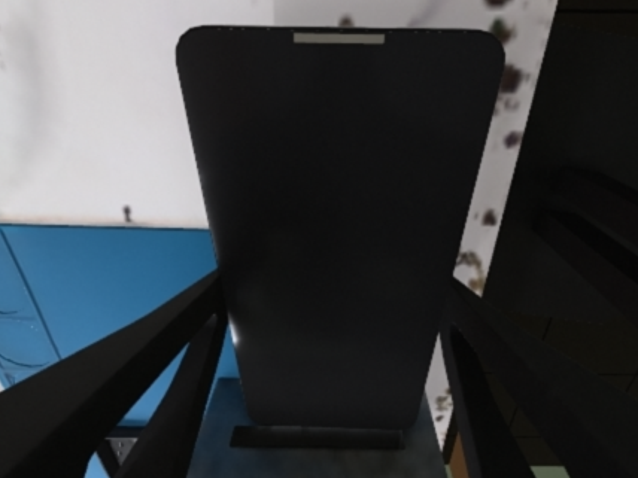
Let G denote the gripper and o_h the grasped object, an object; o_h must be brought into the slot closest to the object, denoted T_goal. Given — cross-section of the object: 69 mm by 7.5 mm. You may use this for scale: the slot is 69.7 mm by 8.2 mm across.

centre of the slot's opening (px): (317, 437)
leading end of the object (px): (331, 418)
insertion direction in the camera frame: [-0.01, 0.91, 0.42]
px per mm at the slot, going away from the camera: 2.7
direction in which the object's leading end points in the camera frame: [-0.01, 0.87, 0.49]
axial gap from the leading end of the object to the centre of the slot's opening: 0.3 mm
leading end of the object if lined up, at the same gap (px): (317, 437)
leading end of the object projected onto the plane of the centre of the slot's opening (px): (331, 419)
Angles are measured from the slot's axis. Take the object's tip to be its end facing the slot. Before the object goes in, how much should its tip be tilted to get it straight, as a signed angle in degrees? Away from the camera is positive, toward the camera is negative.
-4°
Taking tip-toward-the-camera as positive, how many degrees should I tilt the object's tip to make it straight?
4 degrees
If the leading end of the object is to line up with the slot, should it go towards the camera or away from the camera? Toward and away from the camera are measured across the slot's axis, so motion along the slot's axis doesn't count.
towards
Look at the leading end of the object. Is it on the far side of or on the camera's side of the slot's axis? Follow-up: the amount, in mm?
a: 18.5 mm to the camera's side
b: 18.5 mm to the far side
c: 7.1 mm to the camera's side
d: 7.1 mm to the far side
d
